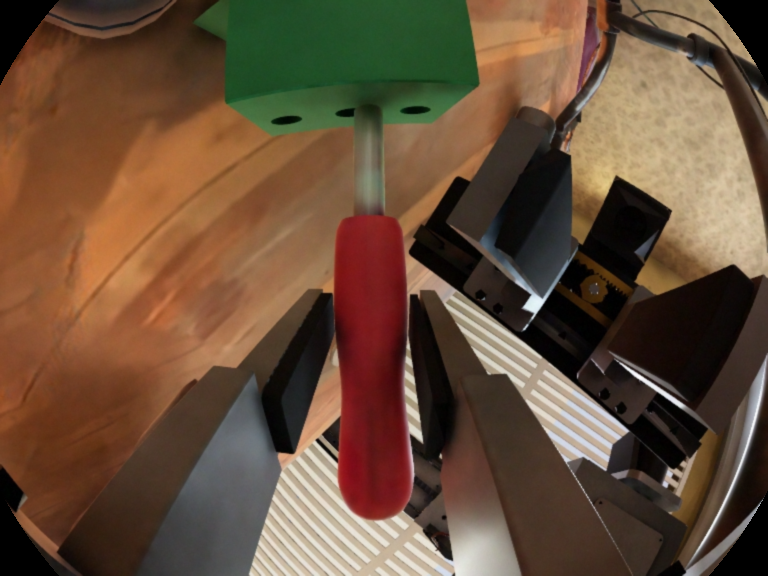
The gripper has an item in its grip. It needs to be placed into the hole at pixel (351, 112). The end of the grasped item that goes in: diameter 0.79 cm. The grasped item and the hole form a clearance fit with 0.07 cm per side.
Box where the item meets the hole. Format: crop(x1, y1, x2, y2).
crop(280, 60, 460, 240)
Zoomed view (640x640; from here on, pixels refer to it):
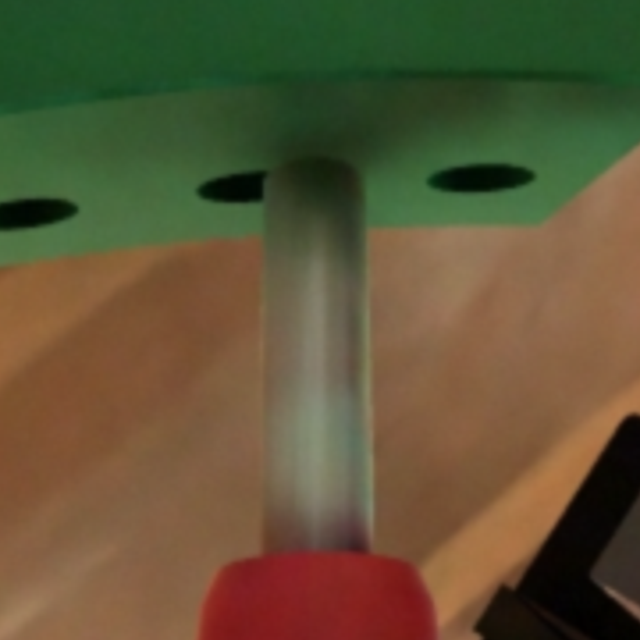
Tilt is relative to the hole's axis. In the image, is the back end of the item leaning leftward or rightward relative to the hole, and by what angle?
Leftward, 4°
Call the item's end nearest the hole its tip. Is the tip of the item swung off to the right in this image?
Yes.
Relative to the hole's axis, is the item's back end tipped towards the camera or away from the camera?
Towards
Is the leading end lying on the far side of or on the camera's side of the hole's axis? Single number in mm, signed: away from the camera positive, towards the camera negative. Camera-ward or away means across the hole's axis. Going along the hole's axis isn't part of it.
-7.1
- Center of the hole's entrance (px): (252, 187)
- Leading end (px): (314, 181)
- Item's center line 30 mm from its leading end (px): (317, 557)
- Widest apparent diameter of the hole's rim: 114 px
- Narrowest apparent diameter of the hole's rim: 30 px
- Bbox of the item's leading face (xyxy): [263, 154, 366, 206]
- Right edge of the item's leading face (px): (366, 181)
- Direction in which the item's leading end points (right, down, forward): [-0.02, -1.00, -0.03]
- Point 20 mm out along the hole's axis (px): (270, 419)
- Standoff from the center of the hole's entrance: 1.9 mm
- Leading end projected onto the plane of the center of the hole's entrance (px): (313, 158)
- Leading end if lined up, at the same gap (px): (254, 209)
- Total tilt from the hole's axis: 17°
